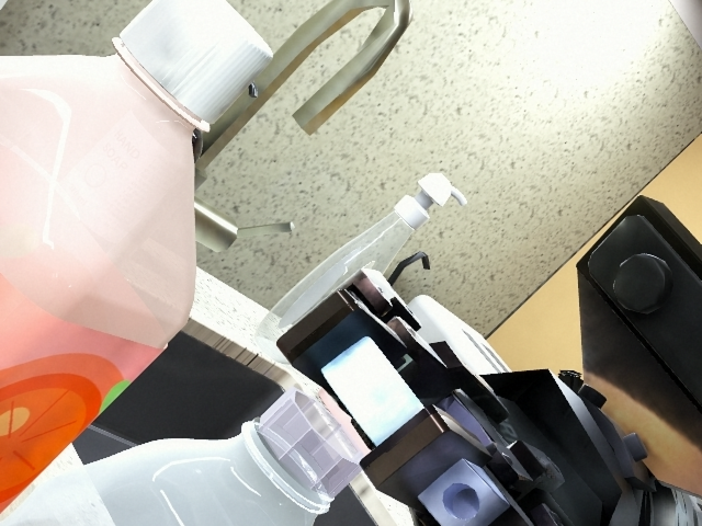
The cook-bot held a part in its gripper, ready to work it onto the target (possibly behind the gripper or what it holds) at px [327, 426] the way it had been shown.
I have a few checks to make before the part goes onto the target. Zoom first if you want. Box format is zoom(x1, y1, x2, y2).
zoom(250, 310, 450, 510)
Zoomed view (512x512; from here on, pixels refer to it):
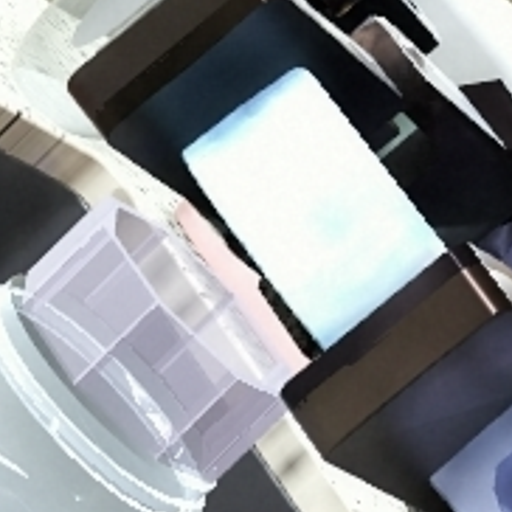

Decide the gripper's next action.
Swing the part's rear end 6.3 degrees up in the image and 9.7 degrees toward the camera, pivoting on its leading end. Shift the part 5 mm up in the image and 4 mm away from the camera. Then push it straight on.

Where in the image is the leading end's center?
[285, 290]

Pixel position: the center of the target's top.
[199, 298]

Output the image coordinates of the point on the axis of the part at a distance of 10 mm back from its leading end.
[369, 225]

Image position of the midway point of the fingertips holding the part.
[276, 196]

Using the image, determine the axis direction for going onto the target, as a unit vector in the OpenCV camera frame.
[-0.70, 0.70, 0.14]

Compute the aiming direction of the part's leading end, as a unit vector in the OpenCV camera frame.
[-0.79, 0.61, -0.02]

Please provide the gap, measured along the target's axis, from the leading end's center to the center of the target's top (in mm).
7 mm

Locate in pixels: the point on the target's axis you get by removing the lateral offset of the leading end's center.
[253, 245]

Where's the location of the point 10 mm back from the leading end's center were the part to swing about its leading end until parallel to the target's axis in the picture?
[360, 217]

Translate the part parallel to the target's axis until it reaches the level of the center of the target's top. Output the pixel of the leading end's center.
[230, 344]

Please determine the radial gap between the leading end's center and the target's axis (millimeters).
6 mm
